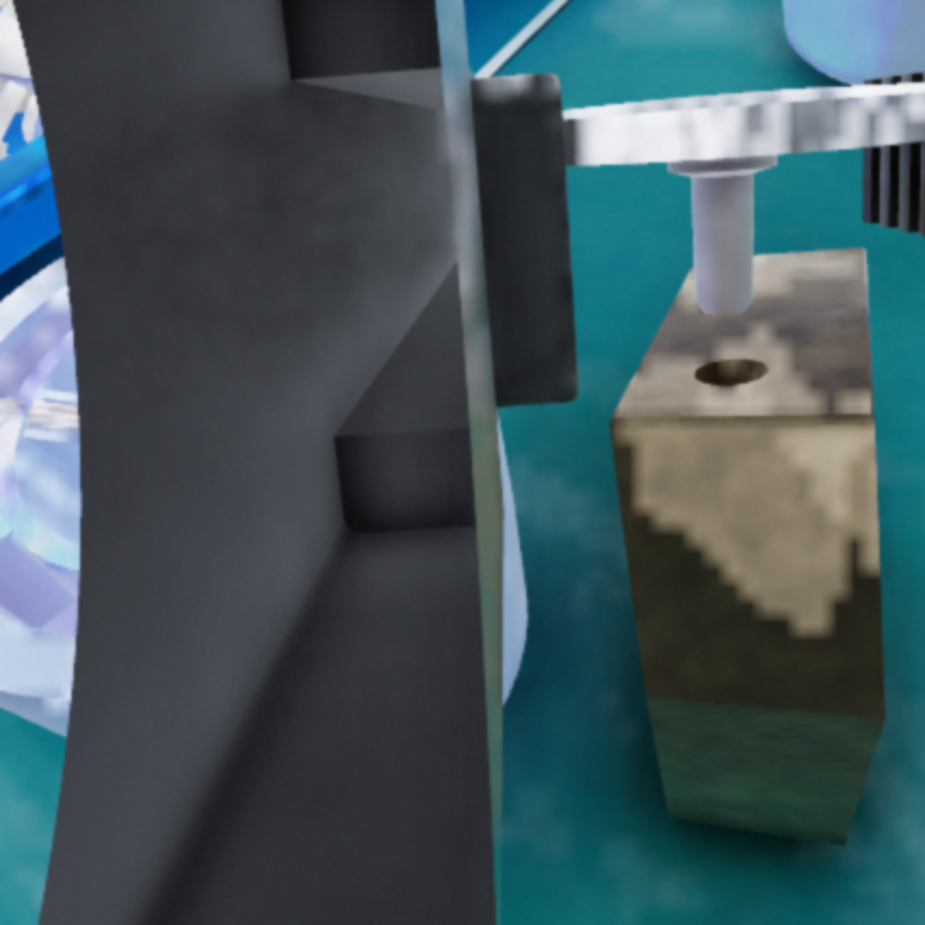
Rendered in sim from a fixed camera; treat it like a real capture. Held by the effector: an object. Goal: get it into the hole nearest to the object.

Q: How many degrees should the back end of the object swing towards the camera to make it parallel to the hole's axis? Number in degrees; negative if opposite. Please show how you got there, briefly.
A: Leading end at (724, 311)
10 mm back along its center line: (722, 187)
If it were straight, that would be at (713, 190)
The difference has a component of 2.5 px farther from the camera
At about 2.34 px/mm, that's 2.5 / 2.34 = 1.1 mm
Its back end leans asin(1.1 / 10) = 6° that way, so its leading end points closer to the camera
Answer: 6

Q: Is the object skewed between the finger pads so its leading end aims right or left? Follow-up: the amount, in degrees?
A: 0°

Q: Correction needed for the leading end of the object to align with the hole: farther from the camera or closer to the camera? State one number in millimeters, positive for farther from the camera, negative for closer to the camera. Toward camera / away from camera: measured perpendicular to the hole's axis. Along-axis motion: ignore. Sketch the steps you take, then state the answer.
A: Leading end at (724, 311), hole at (730, 371)
Gap along the axis ≈ 4.6 mm
Pushed straight in, it lands at (729, 363)
Its miss has a component of 8.1 px farther from the camera
Scale that way ≈ 4.32 px/mm
Offset = 8.1 / 4.32 = 1.9 mm
Answer: -1.9

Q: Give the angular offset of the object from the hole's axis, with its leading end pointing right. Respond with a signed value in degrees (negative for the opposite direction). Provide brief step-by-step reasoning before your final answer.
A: Leading end at (724, 311)
10 mm back along its center line: (722, 187)
If it were straight, that would be at (713, 190)
The difference has a component of 8.8 px right
At about 13.1 px/mm, that's 8.8 / 13.1 = 0.7 mm
Its back end leans asin(0.7 / 10) = 4° that way, so its leading end points left
Answer: -4
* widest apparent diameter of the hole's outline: 75 px
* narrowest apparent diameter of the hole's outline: 26 px
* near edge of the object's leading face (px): (725, 317)
